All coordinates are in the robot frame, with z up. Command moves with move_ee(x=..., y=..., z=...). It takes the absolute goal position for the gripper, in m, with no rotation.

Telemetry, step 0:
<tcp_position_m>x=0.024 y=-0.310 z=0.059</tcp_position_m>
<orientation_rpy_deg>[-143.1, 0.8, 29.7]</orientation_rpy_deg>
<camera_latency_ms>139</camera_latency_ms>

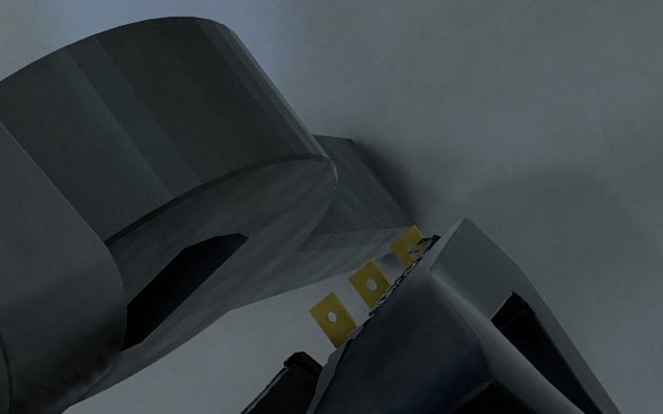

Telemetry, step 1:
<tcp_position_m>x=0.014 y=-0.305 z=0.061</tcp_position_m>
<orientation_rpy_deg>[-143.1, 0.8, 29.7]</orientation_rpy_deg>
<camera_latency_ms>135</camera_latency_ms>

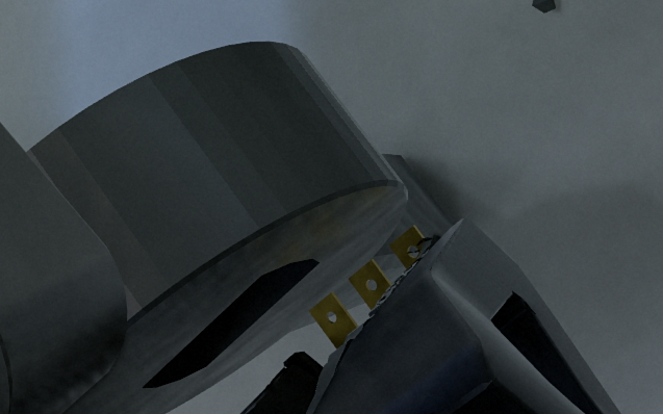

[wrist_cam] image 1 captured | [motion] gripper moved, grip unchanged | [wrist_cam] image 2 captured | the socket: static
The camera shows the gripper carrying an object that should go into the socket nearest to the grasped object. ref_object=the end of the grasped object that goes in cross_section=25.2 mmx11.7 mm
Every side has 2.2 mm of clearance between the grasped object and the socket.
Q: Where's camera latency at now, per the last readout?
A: 135 ms

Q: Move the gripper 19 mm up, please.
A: move_ee(x=0.014, y=-0.305, z=0.080)
